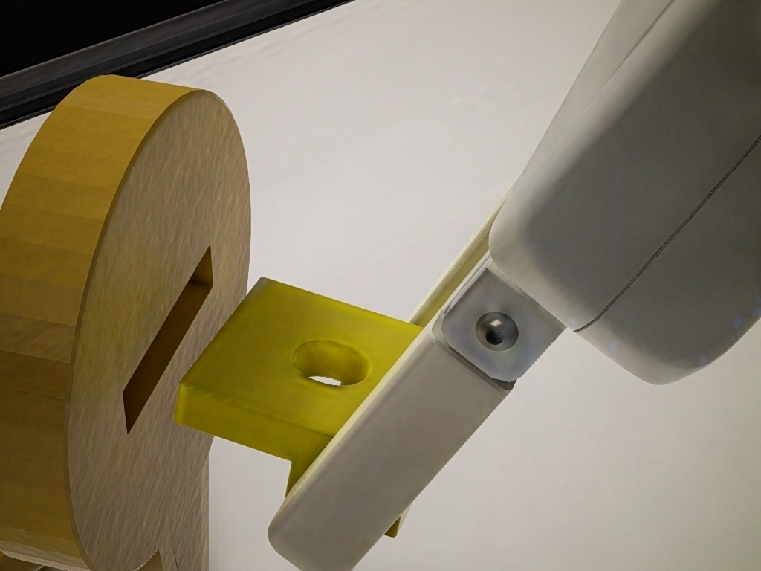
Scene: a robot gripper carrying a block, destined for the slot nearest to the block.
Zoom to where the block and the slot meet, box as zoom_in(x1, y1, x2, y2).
zoom_in(10, 110, 450, 550)
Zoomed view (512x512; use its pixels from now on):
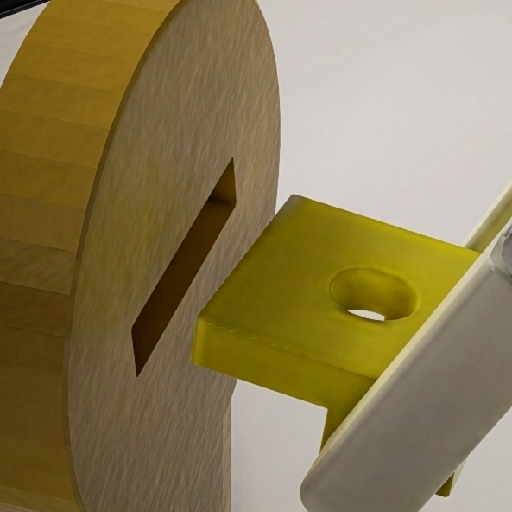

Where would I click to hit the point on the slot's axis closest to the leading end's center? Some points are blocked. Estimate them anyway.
(242, 273)

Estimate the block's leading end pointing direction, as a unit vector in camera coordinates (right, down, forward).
[-0.94, -0.30, 0.16]

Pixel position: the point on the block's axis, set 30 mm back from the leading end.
(393, 322)

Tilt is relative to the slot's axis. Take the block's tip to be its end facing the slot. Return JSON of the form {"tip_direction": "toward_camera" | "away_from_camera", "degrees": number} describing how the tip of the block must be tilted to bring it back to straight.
{"tip_direction": "away_from_camera", "degrees": 3}

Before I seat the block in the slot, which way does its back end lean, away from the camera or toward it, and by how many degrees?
Away from the camera, by 3 degrees.

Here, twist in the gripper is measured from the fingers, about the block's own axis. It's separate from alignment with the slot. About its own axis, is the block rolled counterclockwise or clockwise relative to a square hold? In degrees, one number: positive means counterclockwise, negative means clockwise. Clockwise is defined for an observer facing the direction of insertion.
1

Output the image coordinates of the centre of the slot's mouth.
(187, 262)

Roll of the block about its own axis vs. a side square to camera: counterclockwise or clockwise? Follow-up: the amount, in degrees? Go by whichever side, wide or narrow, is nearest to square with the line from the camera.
Counterclockwise, 34°

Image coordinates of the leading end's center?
(243, 273)

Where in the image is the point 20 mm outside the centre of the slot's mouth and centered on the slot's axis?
(287, 282)

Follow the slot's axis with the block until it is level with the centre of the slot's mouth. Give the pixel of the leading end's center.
(187, 262)

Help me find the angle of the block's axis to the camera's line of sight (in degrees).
76°

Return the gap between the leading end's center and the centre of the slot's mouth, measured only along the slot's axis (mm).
11 mm

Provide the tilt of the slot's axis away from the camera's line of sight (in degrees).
71°

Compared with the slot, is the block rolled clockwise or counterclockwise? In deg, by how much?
Clockwise, 11°
